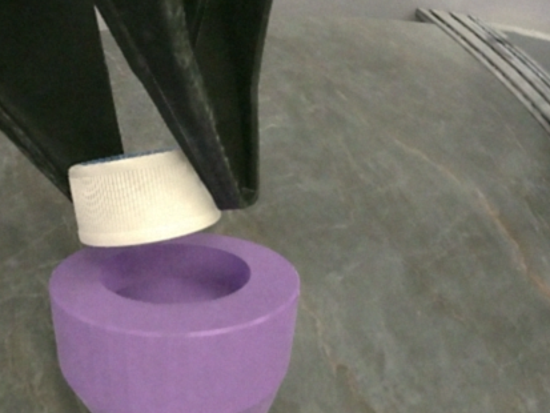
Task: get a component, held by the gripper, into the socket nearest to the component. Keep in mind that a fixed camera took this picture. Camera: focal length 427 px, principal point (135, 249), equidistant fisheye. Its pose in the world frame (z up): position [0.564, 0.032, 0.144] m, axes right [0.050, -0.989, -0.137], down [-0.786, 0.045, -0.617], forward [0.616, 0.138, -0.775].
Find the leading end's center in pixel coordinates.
(150, 225)
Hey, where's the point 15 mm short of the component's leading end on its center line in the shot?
(137, 156)
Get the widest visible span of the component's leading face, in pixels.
143 px
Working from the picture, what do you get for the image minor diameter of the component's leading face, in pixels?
30 px
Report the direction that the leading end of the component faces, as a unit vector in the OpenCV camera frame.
[0.17, 0.95, 0.25]
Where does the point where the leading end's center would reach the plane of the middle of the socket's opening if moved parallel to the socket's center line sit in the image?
(151, 264)
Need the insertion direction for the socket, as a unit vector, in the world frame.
[-0.53, 0.05, -0.85]
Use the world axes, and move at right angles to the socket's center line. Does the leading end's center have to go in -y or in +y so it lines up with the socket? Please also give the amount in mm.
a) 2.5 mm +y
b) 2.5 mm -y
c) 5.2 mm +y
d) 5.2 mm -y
d
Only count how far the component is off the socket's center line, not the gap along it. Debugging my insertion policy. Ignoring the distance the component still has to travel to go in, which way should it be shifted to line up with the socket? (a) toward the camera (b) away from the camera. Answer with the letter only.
a
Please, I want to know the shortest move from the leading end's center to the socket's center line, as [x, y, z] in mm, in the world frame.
[-2.6, -5.2, 1.3]
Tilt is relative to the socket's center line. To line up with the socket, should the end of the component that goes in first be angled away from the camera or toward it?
away
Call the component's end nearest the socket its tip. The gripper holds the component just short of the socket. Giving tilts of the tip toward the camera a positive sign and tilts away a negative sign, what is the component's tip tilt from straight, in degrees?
+5°
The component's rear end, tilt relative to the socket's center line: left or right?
left
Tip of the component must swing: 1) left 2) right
1
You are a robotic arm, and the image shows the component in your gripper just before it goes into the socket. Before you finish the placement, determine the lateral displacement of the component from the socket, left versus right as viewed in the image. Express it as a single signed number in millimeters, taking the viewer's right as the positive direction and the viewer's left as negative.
-5.0 mm
